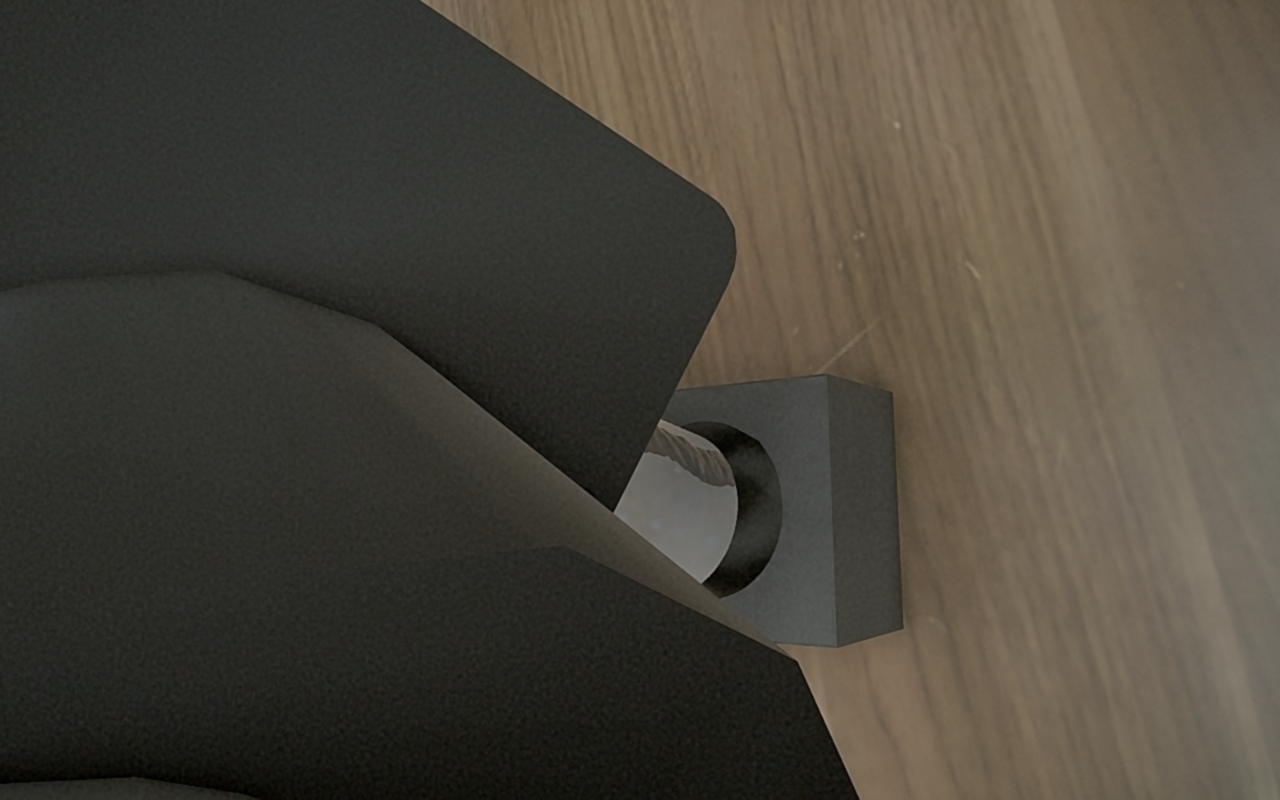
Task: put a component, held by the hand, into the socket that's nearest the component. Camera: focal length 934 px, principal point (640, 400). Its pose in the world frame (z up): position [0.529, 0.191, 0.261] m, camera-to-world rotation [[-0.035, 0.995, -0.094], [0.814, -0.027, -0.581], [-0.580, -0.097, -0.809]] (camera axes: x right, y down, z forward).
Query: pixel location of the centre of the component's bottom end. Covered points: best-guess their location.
(667, 515)
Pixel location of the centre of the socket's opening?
(702, 509)
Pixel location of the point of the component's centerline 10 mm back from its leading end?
(644, 508)
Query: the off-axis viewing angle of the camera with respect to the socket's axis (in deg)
32
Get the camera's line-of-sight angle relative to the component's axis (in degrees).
38
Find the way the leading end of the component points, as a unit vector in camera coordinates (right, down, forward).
[0.62, 0.27, 0.74]
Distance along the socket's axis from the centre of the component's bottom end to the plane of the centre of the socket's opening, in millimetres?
5 mm
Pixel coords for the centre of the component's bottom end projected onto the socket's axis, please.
(692, 509)
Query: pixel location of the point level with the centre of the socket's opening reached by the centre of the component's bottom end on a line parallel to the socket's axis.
(676, 515)
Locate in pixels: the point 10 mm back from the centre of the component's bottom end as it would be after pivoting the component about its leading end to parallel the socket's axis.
(645, 515)
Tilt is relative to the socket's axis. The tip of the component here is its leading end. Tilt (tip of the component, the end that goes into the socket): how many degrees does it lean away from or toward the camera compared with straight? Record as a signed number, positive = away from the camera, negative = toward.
-4°
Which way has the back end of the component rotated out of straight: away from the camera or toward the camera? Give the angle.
Away from the camera, 4°
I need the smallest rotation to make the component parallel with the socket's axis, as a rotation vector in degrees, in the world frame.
[-4, 10, 0]
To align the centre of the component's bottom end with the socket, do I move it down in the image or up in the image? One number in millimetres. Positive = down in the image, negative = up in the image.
-1
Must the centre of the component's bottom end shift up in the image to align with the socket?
Yes
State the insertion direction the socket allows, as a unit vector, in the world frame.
[0.00, 0.00, -1.00]
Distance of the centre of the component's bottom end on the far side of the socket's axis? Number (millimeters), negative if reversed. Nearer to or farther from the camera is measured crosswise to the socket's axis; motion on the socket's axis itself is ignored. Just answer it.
8
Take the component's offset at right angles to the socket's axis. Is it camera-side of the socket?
No.
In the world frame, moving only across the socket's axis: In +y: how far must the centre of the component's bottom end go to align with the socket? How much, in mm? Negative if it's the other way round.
8
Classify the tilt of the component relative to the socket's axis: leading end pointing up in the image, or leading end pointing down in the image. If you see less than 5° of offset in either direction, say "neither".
Down
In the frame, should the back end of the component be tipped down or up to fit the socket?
down
